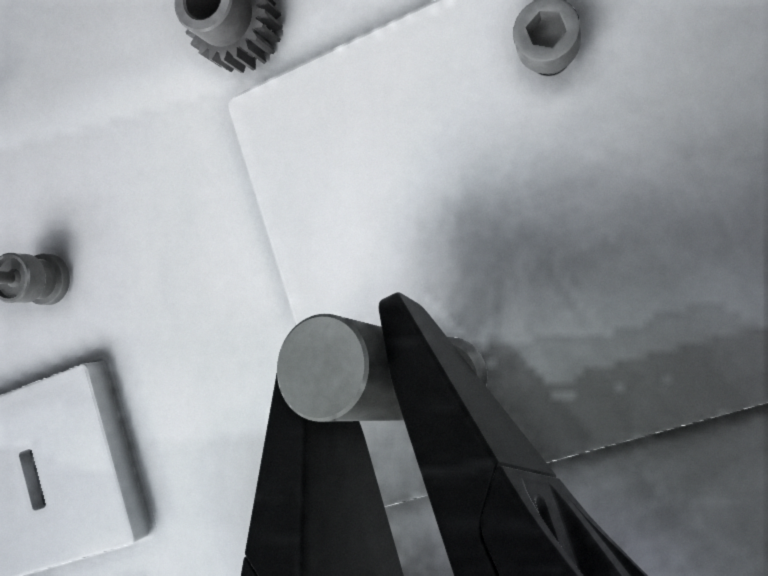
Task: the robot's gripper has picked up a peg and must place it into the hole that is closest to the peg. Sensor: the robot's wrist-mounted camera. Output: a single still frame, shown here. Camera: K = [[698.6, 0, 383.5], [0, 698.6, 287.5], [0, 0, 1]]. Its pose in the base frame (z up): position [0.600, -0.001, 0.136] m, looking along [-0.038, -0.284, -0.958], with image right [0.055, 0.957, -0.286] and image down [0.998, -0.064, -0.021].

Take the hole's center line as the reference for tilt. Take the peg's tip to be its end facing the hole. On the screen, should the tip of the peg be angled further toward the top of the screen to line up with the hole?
Yes
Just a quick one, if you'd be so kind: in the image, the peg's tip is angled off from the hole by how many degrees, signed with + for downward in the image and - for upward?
+8°
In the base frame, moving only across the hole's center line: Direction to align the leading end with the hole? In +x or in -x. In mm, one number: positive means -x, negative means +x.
0.6
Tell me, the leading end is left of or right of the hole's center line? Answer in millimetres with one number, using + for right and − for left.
-0.1
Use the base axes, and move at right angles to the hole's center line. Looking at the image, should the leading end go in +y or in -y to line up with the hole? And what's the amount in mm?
+y, 0.2 mm
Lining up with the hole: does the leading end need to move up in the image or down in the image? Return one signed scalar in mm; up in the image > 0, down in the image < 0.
0.6
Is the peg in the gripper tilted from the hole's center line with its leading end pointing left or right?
Right
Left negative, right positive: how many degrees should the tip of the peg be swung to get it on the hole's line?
-10°
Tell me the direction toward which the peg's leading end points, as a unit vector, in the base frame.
[0.15, 0.16, -0.97]
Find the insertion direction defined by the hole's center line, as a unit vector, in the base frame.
[0.00, 0.00, -1.00]
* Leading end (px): (442, 381)
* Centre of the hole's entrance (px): (449, 375)
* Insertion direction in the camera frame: [0.29, 0.02, 0.96]
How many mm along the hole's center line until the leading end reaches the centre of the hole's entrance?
Unclear from nearly end-on: about 0 to 16 mm. A side view would settle it.
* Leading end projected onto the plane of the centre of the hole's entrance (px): (448, 377)
